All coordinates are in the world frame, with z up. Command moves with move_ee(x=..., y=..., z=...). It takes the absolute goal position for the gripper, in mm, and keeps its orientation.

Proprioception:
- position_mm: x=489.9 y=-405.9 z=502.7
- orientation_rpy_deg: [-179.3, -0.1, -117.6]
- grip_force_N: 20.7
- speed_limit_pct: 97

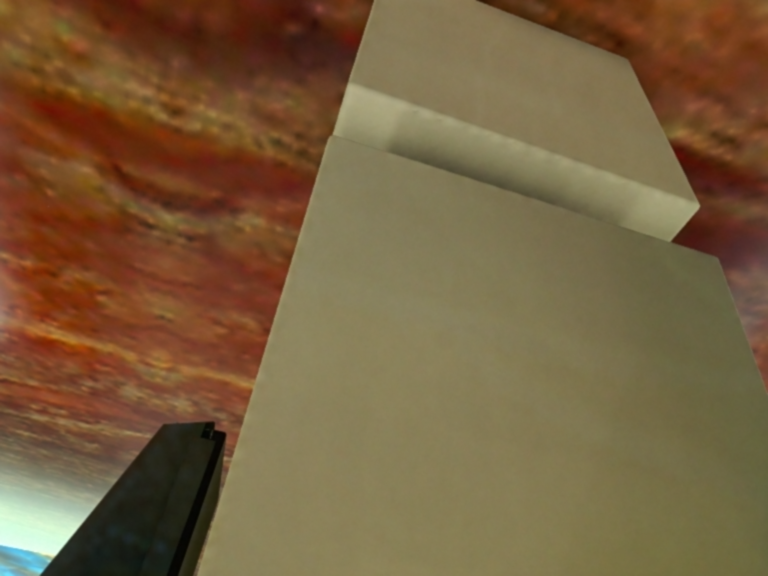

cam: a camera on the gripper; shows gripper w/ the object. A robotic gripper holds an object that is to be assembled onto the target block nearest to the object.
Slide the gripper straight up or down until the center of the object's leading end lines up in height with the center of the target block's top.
move_ee(x=489.9, y=-405.9, z=494.7)
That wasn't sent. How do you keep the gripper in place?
move_ee(x=489.9, y=-405.9, z=502.7)
